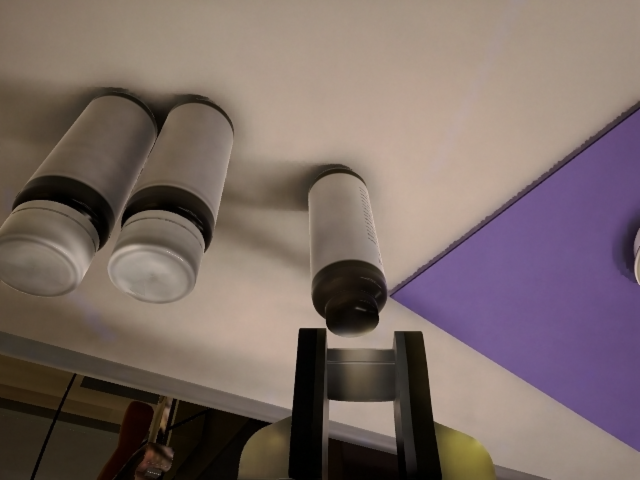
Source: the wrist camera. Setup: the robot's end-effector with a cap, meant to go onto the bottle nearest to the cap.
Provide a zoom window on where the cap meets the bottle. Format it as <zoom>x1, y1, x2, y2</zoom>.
<zoom>280, 260, 460, 440</zoom>
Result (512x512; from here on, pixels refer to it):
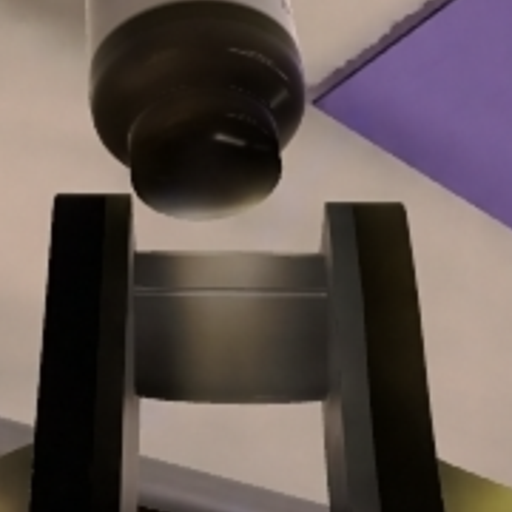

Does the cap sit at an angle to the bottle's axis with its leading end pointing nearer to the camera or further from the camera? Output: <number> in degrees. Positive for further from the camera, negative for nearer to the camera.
-35

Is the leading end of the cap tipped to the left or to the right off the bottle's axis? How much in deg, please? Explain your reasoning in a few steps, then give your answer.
Leading end at (231, 253)
10 mm back along its center line: (232, 357)
If it were straight, that would be at (242, 341)
The difference has a component of 11.6 px to the left
At about 10.41 px/mm, that's 11.6 / 10.41 = 1.1 mm
Its back end leans asin(1.1 / 10) = 6° that way, so its leading end points to the right
=> Right, 6°

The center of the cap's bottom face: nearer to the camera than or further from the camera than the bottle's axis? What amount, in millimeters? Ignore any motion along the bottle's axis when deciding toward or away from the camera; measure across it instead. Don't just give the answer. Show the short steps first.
Leading end at (231, 253), bottle at (206, 173)
Gap along the axis ≈ 9.8 mm
Pushed straight on, it lands at (221, 176)
Its miss has a component of 4.3 px further from the camera
Scale that way ≈ 6.05 px/mm
Offset = 4.3 / 6.05 = 0.7 mm
=> Further, 0.7 mm

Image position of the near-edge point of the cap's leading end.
(222, 251)

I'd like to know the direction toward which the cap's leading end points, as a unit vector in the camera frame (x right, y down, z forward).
[0.01, -0.97, 0.24]

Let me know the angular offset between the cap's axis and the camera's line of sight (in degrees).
89°

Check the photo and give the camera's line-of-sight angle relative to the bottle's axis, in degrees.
51°
